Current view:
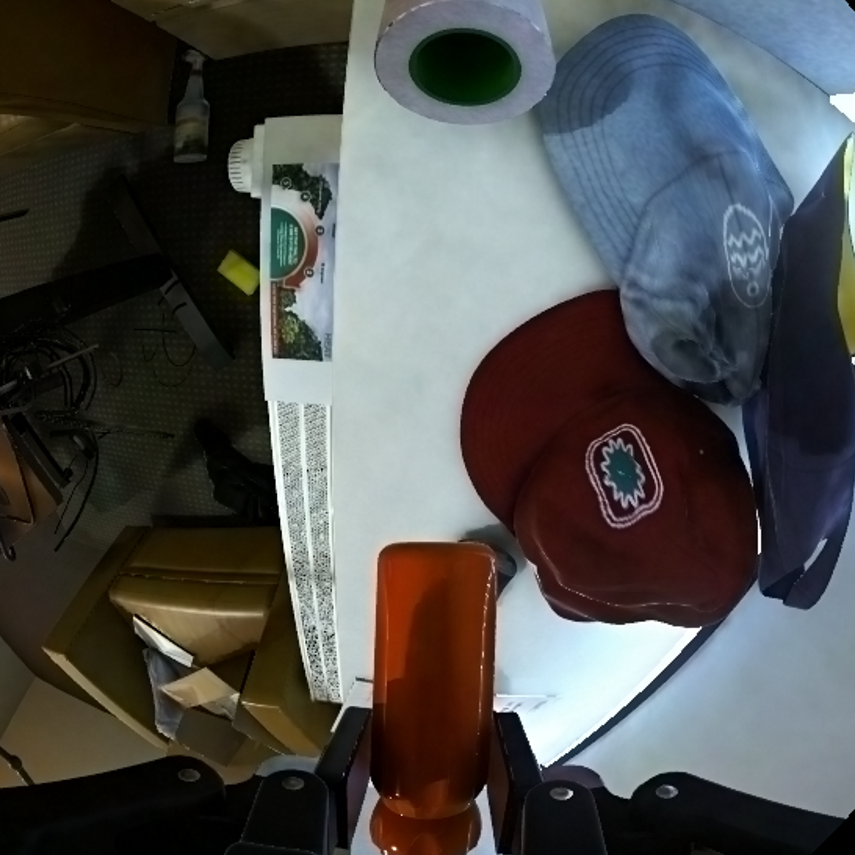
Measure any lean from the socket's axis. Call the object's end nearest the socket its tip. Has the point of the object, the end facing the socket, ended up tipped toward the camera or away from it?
Away from it
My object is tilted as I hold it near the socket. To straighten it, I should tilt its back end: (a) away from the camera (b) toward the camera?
a
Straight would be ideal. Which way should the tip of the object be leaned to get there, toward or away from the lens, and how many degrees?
Toward the lens, 17°
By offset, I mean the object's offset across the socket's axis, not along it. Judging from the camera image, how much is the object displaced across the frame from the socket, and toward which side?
1.9 mm toward the left
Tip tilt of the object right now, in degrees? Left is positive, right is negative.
+4°
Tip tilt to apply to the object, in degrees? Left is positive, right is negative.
-4°
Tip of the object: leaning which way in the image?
Left
